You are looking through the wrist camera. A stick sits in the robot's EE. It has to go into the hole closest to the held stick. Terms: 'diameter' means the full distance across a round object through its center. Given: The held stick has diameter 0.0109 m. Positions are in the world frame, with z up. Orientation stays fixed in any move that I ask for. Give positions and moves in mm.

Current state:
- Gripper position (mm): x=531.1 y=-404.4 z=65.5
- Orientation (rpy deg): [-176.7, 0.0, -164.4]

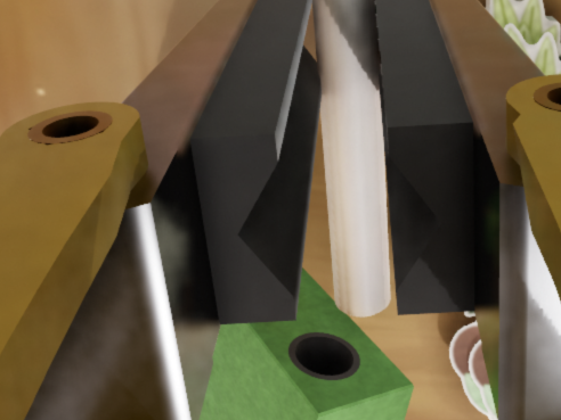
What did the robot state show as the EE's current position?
x=531.1 y=-404.4 z=65.5
